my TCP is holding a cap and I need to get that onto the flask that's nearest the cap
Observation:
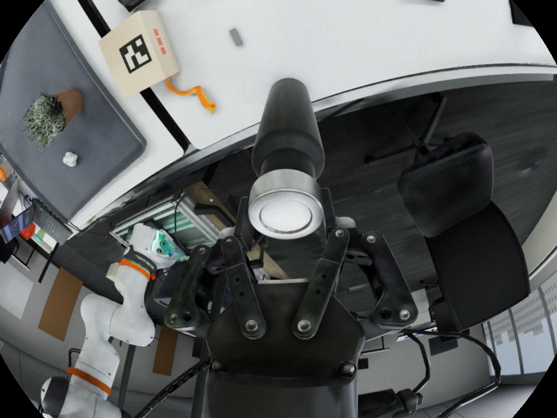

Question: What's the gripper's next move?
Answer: Shift the cap 1.1 mm right and 2.4 mm to the far side. Then push it straight on.
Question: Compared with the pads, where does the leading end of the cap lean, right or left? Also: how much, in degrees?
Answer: 0.1 degrees left
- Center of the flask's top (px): [287, 190]
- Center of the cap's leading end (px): [286, 197]
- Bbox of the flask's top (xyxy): [258, 166, 316, 210]
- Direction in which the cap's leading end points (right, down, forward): [0.03, -0.74, 0.67]
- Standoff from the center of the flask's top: 10.5 mm
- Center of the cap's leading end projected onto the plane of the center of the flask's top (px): [286, 188]
